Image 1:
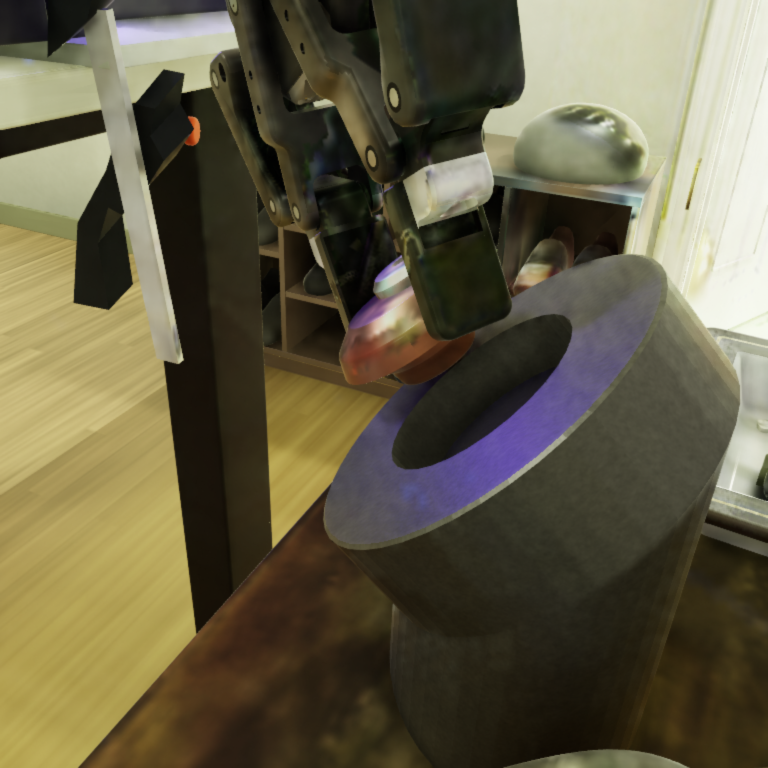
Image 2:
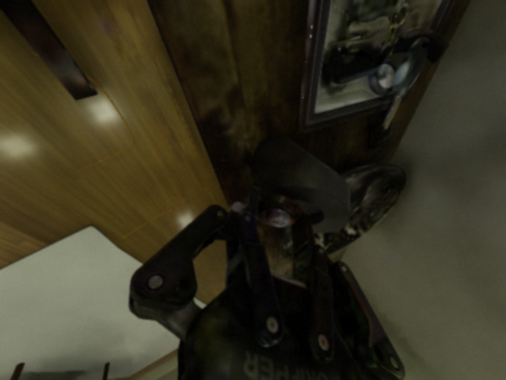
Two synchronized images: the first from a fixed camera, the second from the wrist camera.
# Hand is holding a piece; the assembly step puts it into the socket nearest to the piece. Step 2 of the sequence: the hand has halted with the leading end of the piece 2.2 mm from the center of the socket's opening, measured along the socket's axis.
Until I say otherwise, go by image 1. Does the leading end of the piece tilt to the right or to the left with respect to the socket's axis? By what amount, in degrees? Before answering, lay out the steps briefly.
Leading end at [440, 359]
20 mm back along its center line: [398, 301]
If it were straight, that would be at [394, 304]
The difference has a component of 5.1 px to the right
At about 3.74 px/mm, that's 5.1 / 3.74 = 1.4 mm
Its back end leans asin(1.4 / 20) = 4° that way, so its leading end points to the left
Answer: Left, 4°
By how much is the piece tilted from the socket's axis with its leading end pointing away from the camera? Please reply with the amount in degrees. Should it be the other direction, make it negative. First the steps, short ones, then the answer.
If it were straight, the piece would be seen about 74° from end-on
It's seen about 72° from end-on
Its back end leans 74 - 72 = 2° nearer to the camera, so its leading end points further from the camera
Answer: 2
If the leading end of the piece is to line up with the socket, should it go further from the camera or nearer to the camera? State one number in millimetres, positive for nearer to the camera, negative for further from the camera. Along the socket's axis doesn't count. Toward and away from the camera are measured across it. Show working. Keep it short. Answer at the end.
Image 1: leading end at [440, 359], socket at [477, 388]
Image 2: leading end at [277, 199], socket at [297, 213]
Let g be the gap along the axis, d the offset away from image 1's camera, and s the offset to the right in image 1
s ≈ -2.3 mm
In image 1 it looks 12.7 mm out along the axis: 0.94 g + 0.33 d = 12.7
In image 2 it looks -9.6 mm out along the axis: 0.88 g - 0.38 d - 0.29 s = -9.6
Solving: g = 2.2 mm, d = 32.2 mm
Answer: 32.2
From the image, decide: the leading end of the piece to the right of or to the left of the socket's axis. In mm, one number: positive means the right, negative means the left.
-2.3
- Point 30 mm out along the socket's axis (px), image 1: [395, 292]
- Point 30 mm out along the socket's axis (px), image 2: [292, 240]
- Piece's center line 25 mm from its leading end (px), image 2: [272, 222]
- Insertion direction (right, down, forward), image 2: [0.30, -0.79, 0.53]
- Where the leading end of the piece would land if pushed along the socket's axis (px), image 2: [277, 197]
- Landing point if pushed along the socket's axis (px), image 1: [445, 364]
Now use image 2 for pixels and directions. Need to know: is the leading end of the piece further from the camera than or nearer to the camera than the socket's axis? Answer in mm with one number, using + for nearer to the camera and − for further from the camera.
22.7
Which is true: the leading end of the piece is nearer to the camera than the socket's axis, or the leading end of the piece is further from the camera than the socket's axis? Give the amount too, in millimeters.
Nearer, 22.7 mm
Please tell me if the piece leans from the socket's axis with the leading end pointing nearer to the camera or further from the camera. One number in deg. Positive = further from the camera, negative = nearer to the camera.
1
